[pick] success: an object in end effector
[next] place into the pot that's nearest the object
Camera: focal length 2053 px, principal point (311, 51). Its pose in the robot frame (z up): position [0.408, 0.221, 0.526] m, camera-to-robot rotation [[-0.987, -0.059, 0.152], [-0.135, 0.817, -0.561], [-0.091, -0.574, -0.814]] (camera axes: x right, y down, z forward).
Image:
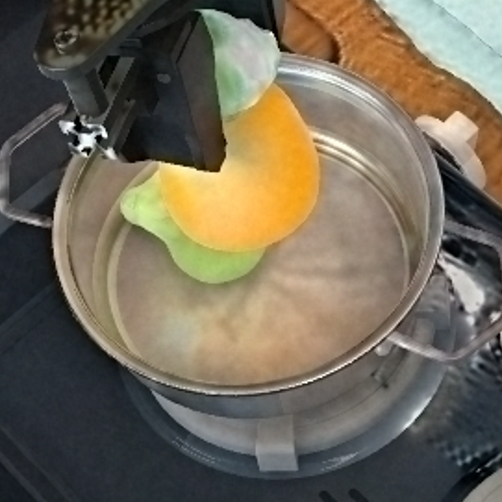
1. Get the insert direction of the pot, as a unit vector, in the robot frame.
[0.00, 0.00, -1.00]
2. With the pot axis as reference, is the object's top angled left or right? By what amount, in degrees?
1° left
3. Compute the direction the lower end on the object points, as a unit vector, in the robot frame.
[-0.08, 0.13, -0.99]
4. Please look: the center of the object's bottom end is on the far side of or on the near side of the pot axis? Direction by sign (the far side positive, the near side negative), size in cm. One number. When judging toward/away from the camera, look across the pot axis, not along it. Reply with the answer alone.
0.0
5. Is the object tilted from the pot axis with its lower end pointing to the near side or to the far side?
Near side
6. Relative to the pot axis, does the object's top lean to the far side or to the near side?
Far side
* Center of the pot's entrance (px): (246, 214)
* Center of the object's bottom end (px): (245, 195)
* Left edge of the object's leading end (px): (174, 213)
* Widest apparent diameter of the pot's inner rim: 376 px
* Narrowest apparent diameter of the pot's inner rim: 321 px
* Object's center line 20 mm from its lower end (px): (231, 143)
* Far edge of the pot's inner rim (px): (212, 65)
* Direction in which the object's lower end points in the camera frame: [0.15, 0.68, 0.72]
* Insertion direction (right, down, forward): [0.09, 0.57, 0.81]
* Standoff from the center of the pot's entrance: 0.9 cm
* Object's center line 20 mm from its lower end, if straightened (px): (236, 152)
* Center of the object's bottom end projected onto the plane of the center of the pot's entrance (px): (250, 215)
